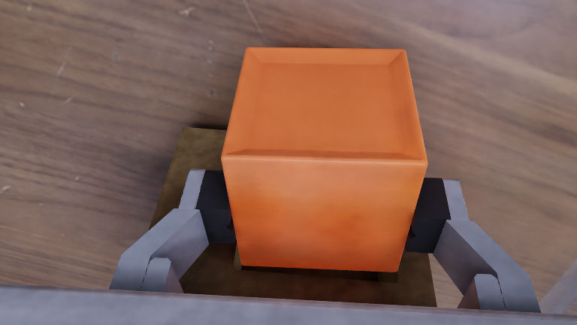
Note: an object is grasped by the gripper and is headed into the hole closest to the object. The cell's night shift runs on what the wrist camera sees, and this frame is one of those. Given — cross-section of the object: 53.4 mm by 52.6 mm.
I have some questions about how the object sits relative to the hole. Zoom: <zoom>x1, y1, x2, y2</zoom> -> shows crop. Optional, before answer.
<zoom>190, 25, 490, 325</zoom>
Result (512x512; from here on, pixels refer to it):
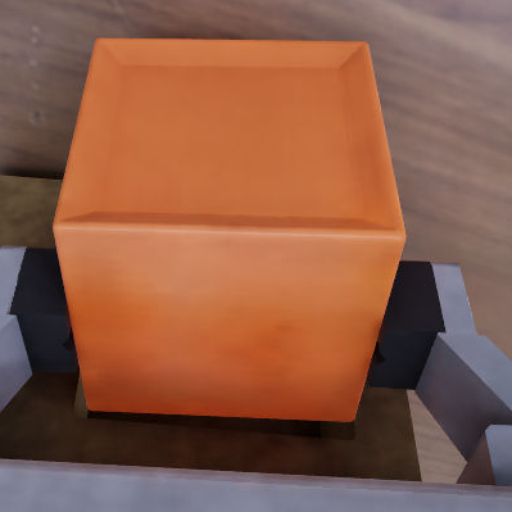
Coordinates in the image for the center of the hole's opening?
[217, 317]
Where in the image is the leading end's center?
[221, 313]
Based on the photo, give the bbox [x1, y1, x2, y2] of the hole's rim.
[72, 217, 356, 441]
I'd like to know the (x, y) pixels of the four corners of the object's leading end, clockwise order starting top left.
[115, 225], [333, 231], [354, 424], [86, 412]
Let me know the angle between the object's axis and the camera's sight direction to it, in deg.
38 degrees
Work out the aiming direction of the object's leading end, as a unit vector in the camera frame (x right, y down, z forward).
[0.03, 0.69, 0.73]
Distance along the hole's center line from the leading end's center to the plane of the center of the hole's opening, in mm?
5.3 mm
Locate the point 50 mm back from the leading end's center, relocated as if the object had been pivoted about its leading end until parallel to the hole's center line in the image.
[250, 140]
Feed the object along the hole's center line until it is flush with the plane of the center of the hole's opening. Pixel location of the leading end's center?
[219, 328]
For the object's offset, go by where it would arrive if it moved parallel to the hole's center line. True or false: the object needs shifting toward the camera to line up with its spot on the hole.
False
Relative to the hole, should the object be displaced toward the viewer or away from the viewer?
Away from the viewer
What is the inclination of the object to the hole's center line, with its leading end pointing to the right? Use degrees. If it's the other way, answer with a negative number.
5
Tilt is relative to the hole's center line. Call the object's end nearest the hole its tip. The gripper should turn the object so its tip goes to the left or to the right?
So the tip goes to the left.
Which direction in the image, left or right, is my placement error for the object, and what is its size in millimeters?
Right, 0.8 mm
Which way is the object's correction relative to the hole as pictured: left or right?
Left
